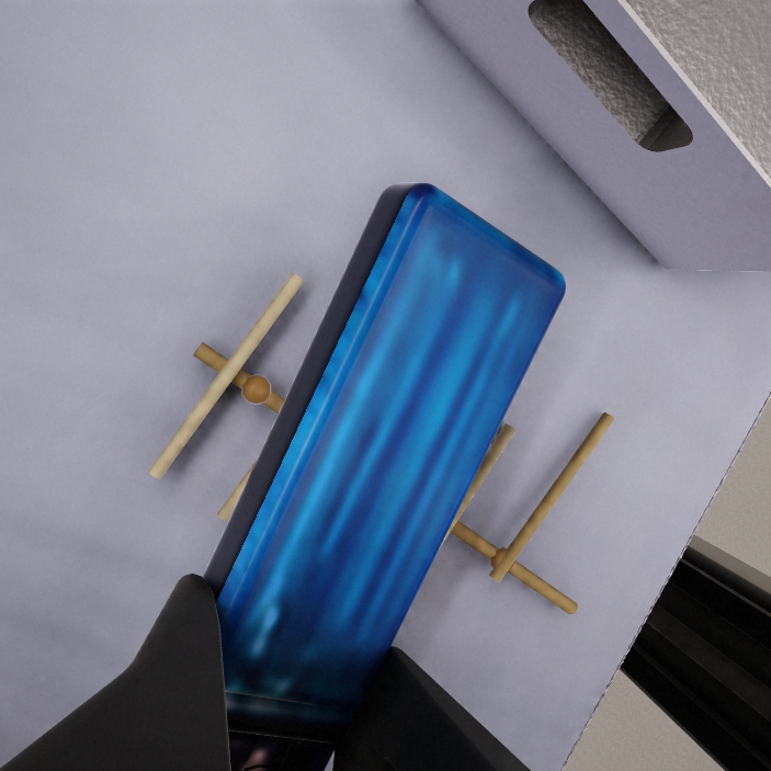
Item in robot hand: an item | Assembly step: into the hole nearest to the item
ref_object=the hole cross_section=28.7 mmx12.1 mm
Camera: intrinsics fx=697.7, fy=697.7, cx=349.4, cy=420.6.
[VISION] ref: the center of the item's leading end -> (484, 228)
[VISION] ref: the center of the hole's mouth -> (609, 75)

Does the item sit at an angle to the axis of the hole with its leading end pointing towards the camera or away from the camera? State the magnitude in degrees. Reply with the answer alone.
Towards, 2°

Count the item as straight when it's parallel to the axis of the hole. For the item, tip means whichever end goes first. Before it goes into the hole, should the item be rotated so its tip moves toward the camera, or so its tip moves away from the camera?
It should be rotated so its tip moves away from the camera.

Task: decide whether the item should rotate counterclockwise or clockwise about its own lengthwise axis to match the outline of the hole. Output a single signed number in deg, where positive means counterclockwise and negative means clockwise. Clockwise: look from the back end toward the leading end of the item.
14

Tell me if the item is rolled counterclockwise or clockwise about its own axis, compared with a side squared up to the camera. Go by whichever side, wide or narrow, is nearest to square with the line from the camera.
Clockwise

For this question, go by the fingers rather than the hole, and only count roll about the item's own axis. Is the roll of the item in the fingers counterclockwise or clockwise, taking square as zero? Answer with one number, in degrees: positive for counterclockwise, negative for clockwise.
-15

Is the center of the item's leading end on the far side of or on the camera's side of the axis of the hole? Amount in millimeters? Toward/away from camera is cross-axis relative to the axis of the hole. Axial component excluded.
Camera's side, 8.8 mm

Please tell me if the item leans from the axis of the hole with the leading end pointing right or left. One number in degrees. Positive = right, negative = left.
-14

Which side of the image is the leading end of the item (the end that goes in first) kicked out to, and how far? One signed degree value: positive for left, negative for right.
14°
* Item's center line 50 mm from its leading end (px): (318, 573)
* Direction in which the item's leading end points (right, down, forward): [0.43, -0.90, -0.08]
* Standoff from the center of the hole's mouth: 29.5 mm
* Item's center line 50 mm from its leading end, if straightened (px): (241, 530)
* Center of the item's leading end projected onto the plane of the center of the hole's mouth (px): (633, 43)
